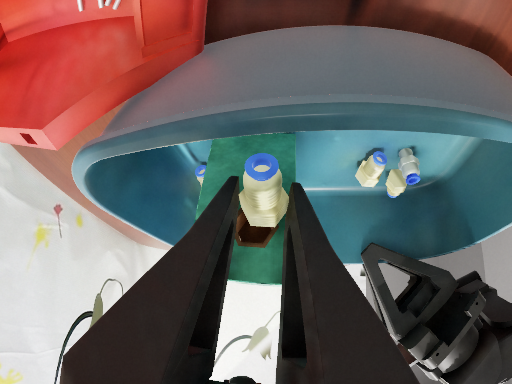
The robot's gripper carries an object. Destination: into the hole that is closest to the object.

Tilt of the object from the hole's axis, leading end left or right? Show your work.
Leading end at (264, 209)
20 mm back along its center line: (262, 176)
If it were straight, that would be at (262, 185)
The difference has a component of 1.9 px right
At about 3.07 px/mm, that's 1.9 / 3.07 = 0.6 mm
Its tail end leans asin(0.6 / 20) = 2° that way, so its leading end points left
Answer: Left
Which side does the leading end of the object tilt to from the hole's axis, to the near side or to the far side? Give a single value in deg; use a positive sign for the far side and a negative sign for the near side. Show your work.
If it were straight, the object would be seen about 22° from end-on
It's seen about 33° from end-on
Its tail end leans 33 - 22 = 11° to the far side, so its leading end points to the near side
Answer: -11
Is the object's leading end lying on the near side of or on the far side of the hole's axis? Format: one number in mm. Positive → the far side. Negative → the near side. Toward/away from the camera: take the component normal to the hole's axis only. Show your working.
Leading end at (264, 209), hole at (253, 225)
Gap along the axis ≈ 20.2 mm
Pushed straight in, it lands at (265, 224)
Its miss has a component of 2.0 px to the near side
Scale that way ≈ 1.95 px/mm
Offset = 2.0 / 1.95 = 1.0 mm
Answer: -1.0
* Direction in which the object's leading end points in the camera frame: [0.07, 0.60, 0.80]
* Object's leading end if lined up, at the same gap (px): (249, 209)
